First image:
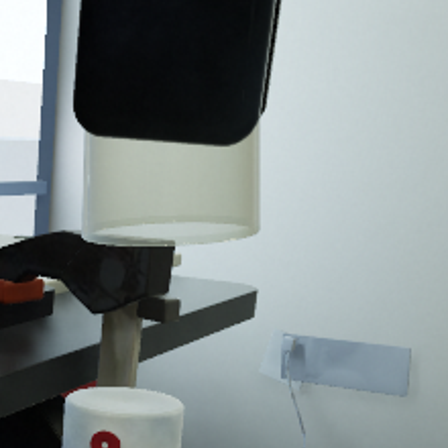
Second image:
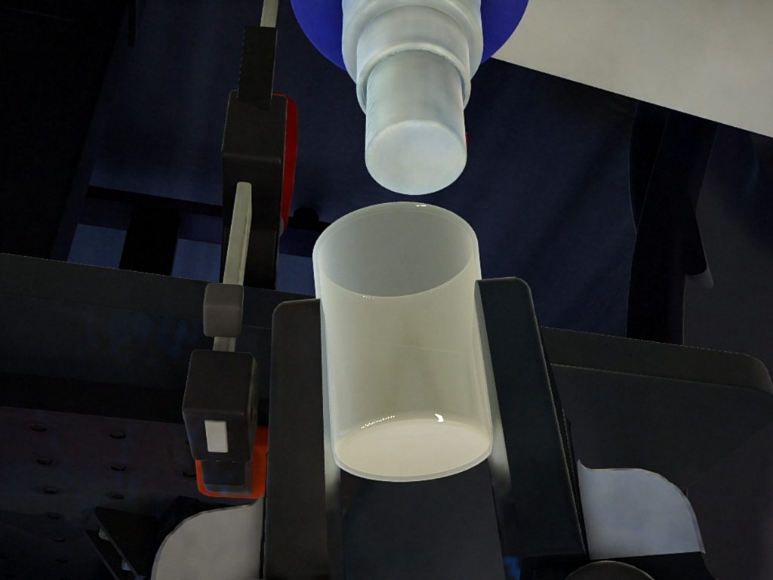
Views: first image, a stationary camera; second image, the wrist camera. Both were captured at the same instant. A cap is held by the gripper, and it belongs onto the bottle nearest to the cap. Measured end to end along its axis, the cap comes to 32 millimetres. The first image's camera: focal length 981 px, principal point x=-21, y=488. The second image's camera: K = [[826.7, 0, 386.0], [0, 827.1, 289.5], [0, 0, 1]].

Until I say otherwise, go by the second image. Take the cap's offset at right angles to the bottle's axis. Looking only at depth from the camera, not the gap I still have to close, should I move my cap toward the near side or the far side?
Toward the far side.

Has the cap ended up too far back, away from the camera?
No

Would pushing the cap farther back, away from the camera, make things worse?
No

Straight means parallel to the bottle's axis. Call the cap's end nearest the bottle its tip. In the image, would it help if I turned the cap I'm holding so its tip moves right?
Yes

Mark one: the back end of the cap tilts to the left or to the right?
right

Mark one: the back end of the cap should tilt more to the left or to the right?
left

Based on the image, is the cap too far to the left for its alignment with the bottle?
Yes

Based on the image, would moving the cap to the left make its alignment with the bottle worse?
Yes

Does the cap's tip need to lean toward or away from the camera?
It needs to lean away from the camera.

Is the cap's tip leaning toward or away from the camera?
It's leaning toward the camera.

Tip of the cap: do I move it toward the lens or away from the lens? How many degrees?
Away from the lens, 5°
